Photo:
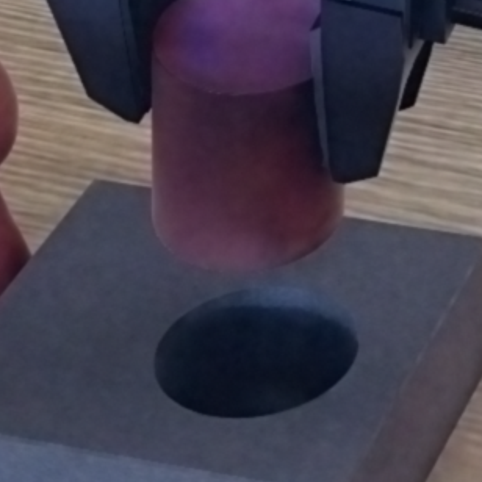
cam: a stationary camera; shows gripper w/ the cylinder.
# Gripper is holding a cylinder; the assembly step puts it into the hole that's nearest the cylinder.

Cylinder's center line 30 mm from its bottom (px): [251, 76]
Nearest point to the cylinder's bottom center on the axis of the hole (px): [245, 197]
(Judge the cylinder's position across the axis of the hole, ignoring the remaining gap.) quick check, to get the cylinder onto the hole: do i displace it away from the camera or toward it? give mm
away from the camera, 5.0 mm
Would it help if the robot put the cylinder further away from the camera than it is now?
Yes
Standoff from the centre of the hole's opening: 35.4 mm
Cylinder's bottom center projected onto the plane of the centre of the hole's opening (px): [260, 364]
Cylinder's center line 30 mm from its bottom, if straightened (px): [238, 71]
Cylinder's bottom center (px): [249, 210]
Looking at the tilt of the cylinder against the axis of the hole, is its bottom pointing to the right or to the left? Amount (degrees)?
Left, 5°
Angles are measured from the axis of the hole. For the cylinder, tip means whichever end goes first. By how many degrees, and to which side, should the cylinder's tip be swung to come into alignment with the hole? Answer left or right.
5 degrees, right
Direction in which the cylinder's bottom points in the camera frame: [-0.05, 0.79, 0.60]
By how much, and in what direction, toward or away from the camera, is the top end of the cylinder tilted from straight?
3° toward the camera
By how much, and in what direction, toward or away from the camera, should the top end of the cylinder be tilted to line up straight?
3° away from the camera
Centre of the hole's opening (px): [256, 350]
